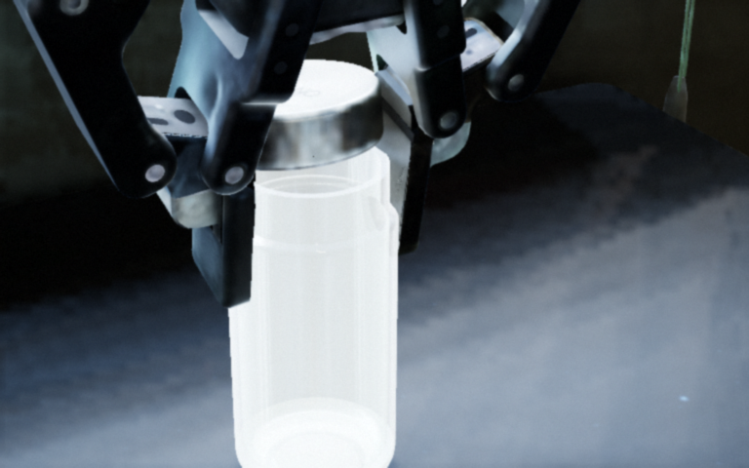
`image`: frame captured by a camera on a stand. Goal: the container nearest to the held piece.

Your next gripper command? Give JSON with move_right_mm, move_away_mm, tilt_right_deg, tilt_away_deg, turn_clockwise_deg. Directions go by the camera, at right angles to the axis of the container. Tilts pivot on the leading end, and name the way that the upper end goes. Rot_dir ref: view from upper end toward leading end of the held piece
{"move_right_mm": 4.1, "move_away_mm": -5.0, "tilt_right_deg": 4, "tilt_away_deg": -4, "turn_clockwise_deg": 0}
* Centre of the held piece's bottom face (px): (293, 138)
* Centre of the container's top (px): (310, 162)
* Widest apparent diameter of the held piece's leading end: 181 px
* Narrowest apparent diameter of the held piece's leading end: 60 px
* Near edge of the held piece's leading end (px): (292, 170)
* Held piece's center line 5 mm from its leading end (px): (291, 119)
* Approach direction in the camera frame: [-0.01, 0.89, 0.46]
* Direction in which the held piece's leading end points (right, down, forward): [0.06, 0.92, 0.40]
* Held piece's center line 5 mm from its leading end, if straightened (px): (293, 119)
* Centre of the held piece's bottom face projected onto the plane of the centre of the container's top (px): (293, 154)
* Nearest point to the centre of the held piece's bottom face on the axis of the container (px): (310, 147)
